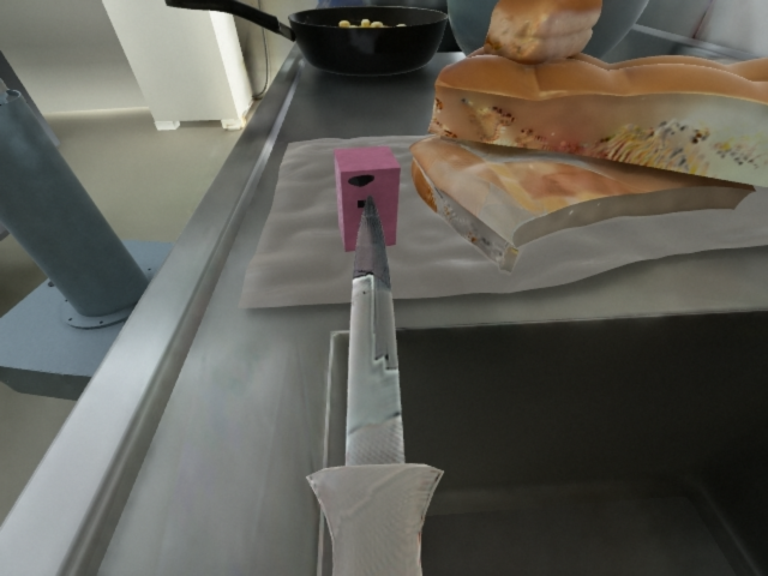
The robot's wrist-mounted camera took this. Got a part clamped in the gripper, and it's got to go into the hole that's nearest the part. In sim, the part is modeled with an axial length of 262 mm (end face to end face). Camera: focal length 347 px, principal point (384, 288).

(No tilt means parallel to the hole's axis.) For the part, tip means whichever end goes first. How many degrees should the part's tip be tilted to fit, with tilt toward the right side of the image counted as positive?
-12°

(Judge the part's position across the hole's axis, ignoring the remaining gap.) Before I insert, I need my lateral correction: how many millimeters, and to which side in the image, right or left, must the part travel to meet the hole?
1.5 mm, left

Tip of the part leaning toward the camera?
Yes
